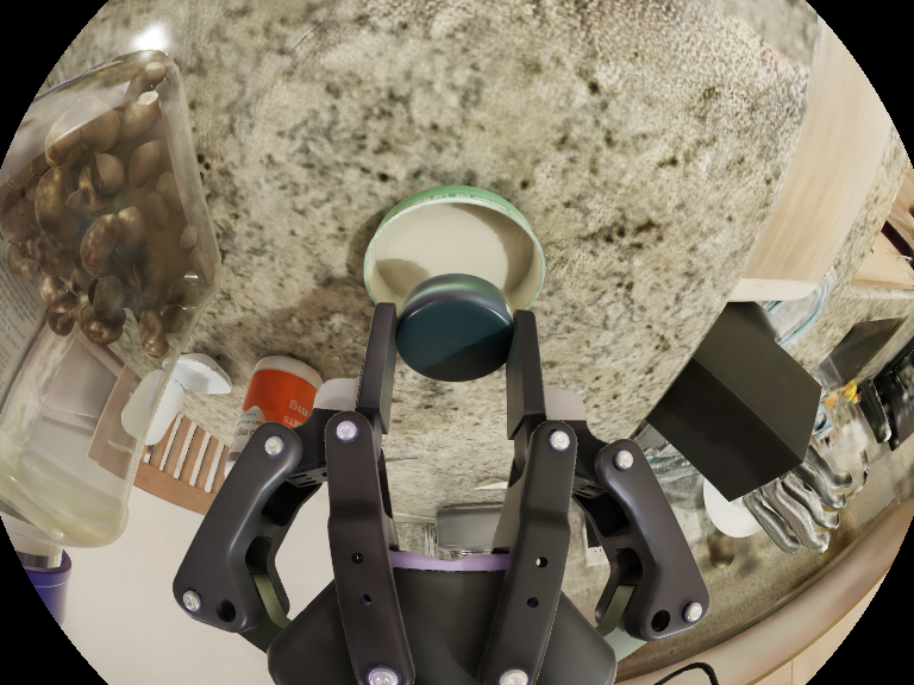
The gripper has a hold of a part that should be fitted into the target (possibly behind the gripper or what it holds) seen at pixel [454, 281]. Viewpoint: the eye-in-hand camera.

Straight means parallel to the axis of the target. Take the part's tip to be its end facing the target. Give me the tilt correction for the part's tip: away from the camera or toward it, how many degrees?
Toward the camera, 6°
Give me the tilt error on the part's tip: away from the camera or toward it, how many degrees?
Away from the camera, 6°
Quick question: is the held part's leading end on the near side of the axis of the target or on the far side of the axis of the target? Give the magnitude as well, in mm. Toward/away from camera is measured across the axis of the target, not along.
0 mm
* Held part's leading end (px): (455, 319)
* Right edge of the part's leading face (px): (511, 318)
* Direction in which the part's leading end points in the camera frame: [-0.02, -0.71, 0.70]
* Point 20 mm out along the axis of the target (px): (455, 317)
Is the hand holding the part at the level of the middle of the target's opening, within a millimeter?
No
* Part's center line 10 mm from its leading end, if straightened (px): (455, 341)
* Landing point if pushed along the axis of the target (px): (454, 281)
